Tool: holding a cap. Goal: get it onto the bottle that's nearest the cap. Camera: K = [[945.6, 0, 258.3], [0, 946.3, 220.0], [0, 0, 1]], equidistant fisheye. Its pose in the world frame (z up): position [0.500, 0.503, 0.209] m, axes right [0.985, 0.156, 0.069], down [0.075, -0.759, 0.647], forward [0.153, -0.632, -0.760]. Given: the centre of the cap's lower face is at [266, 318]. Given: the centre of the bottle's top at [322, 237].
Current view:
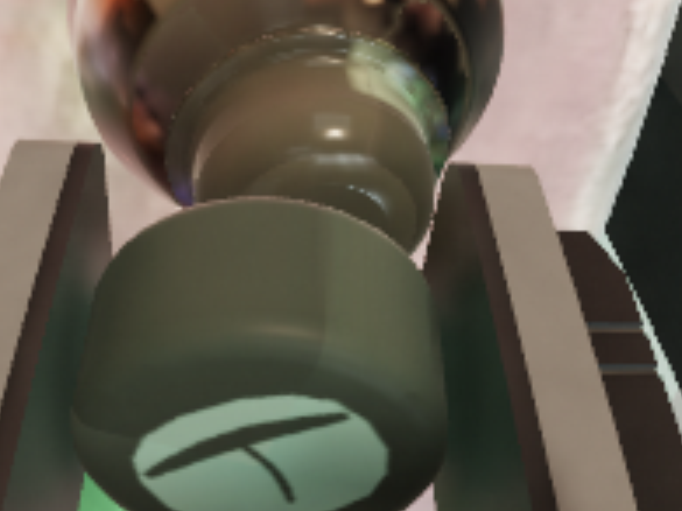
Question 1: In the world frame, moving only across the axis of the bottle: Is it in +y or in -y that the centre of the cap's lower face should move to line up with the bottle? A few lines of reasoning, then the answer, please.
Move right ≈ 6.3 mm, along [0.96, 0.28, 0.00]
Move away from the camera ≈ 6.4 mm, along [0.28, -0.96, 0.00]
y: 6.3 × 0.28 + 6.4 × -0.96 = -4.4 mm
=> -y
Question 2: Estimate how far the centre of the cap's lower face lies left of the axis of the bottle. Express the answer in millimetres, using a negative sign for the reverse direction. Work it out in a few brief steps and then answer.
Leading end at [266, 318], bottle at [322, 237]
Gap along the axis ≈ 16.3 mm
Pushed straight on, it lands at [253, 199]
Its miss has a component of 62.6 px left
Scale that way ≈ 9.95 px/mm
Offset = 62.6 / 9.95 = 6.3 mm
=> 6.3
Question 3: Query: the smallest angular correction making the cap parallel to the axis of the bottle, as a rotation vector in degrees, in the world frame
[-2, 5, 0]
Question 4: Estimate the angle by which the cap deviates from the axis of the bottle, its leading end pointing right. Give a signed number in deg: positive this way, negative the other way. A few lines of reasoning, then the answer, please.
Leading end at [266, 318]
10 mm back along its center line: [264, 411]
If it were straight, that would be at [275, 410]
The difference has a component of 11.3 px left
At about 12.74 px/mm, that's 11.3 / 12.74 = 0.9 mm
Its tail end leans asin(0.9 / 10) = 5° that way, so its leading end points right
=> 5
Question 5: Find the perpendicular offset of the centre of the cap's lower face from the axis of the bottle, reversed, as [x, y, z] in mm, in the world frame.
[7.8, -4.3, 0.0]
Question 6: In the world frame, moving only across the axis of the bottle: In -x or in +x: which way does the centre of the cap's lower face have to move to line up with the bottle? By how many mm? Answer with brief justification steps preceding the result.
Move right ≈ 6.3 mm, along [0.96, 0.28, 0.00]
Move away from the camera ≈ 6.4 mm, along [0.28, -0.96, 0.00]
x: 6.3 × 0.96 + 6.4 × 0.28 = 7.8 mm
=> +x, 7.8 mm
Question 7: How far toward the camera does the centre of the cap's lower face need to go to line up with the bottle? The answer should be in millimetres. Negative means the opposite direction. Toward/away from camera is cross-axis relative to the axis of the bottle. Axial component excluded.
-6.4
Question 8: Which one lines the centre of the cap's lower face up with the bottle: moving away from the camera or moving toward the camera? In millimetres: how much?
Away, 6.4 mm
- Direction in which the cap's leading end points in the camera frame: [0.02, -0.66, 0.75]
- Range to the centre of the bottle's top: 9.7 cm
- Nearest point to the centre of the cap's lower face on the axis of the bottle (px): [343, 356]
